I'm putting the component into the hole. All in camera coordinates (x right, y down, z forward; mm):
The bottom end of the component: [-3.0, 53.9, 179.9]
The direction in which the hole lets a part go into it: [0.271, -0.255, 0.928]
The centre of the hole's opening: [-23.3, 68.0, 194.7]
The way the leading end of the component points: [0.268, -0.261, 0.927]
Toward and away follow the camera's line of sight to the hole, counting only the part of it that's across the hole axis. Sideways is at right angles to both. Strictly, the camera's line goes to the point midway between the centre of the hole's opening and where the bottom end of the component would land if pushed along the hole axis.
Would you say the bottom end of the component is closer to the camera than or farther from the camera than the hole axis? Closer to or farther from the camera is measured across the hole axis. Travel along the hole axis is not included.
Closer
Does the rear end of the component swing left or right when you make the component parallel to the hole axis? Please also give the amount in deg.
0 degrees
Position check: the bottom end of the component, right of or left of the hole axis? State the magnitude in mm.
11.7 mm right
